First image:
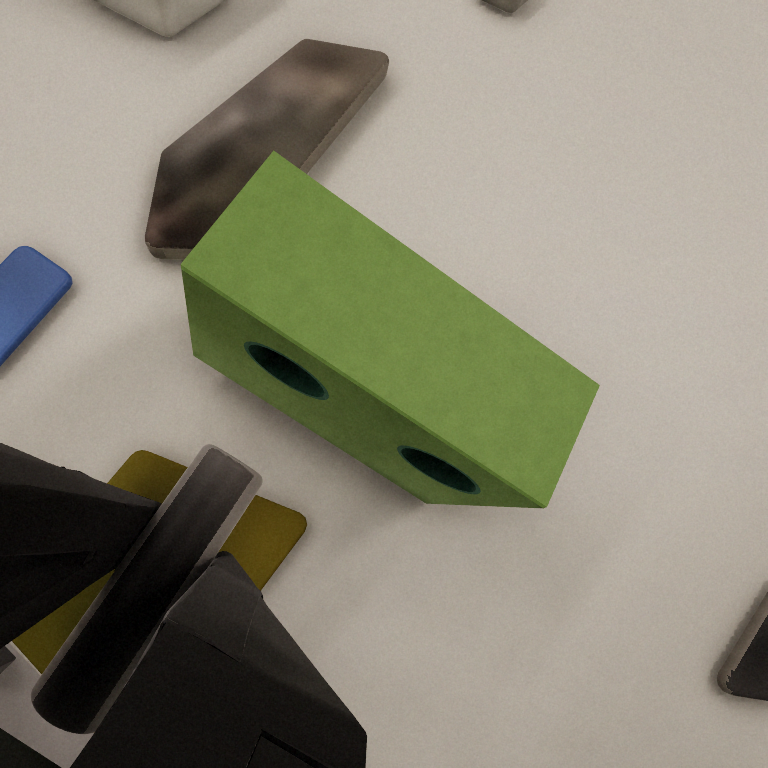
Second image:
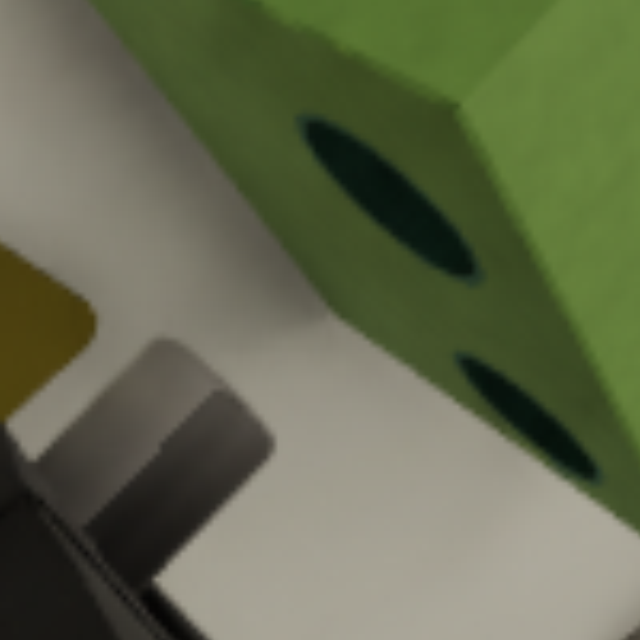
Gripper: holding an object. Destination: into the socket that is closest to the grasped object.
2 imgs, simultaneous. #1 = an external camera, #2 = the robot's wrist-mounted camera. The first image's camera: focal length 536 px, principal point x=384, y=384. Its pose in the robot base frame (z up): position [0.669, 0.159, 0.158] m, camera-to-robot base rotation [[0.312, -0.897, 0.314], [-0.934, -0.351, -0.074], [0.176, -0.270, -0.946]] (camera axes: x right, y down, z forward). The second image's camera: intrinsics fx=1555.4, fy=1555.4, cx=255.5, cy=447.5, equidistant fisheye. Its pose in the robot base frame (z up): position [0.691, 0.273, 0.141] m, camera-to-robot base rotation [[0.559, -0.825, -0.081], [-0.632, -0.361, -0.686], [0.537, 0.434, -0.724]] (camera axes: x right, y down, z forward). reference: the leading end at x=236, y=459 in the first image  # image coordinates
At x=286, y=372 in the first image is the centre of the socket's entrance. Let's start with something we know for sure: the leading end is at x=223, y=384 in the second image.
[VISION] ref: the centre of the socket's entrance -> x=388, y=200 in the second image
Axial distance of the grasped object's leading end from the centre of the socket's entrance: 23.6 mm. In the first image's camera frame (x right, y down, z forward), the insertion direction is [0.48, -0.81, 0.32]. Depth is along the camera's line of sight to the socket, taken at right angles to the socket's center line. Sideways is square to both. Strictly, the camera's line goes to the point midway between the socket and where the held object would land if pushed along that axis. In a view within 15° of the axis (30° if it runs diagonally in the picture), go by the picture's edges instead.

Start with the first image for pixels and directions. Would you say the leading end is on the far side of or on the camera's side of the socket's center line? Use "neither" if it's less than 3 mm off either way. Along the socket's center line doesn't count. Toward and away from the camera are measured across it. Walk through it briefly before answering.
The first image: leading end at x=236, y=459, socket at x=286, y=372
The second image: leading end at x=223, y=384, socket at x=388, y=200
Let g be the gap along the axis, d the offset away from the first image's camera, and s the offset to the right in the first image
s ≈ 1.7 mm
In the first image it looks 23.1 mm out along the axis: 0.97 g + 0.25 d = 23.1
In the second image it looks 0.2 mm across the axis (right is positive): -0.76 d + 0.65 s = 0.2
Solving: g = 23.5 mm, d = 1.2 mm
So: neither
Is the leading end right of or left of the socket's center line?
Right
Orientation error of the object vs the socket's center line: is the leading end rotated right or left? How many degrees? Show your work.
Leading end at x=236, y=459
50 mm back along its center line: x=94, y=669
If it were straight, that would be at x=94, y=673
The difference has a component of 2.0 px left
At about 5.02 px/mm, that's 2.0 / 5.02 = 0.4 mm
Its back end leans asin(0.4 / 50) = 0° that way
So: 0°
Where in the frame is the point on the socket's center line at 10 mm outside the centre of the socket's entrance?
x=263, y=406
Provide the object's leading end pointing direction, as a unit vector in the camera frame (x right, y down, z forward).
[0.50, -0.82, 0.29]
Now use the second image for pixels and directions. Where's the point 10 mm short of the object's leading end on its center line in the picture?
x=150, y=460
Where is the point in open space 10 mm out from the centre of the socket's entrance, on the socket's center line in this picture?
x=319, y=276
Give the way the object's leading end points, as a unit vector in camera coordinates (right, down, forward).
[0.69, -0.72, 0.04]
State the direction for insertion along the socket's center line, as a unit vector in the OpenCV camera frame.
[0.67, -0.74, 0.05]
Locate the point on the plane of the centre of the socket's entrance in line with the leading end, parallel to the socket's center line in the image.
x=387, y=205
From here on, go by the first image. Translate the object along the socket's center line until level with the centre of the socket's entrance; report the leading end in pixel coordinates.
x=291, y=376
